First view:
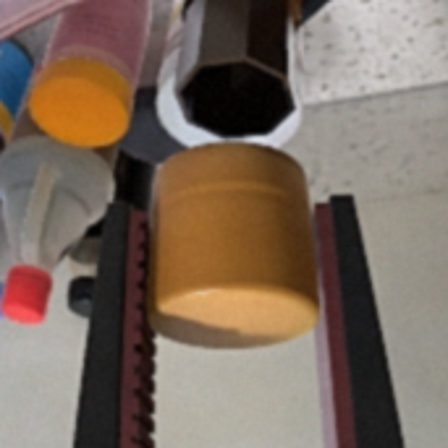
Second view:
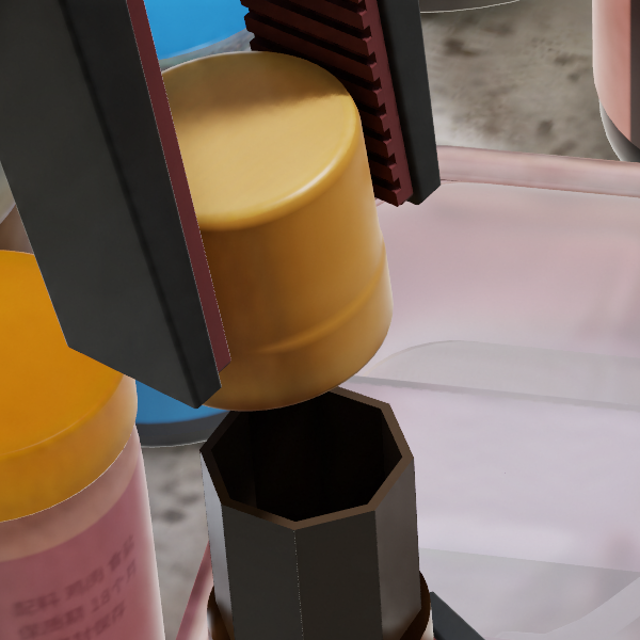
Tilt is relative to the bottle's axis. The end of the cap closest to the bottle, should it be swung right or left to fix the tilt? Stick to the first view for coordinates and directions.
It should be swung right.

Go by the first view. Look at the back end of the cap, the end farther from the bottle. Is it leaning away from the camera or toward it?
Away

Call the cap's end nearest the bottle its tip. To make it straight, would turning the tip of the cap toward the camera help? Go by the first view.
No

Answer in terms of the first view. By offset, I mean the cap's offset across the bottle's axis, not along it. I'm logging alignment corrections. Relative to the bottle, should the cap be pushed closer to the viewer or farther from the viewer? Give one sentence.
It should be pushed closer to the viewer.
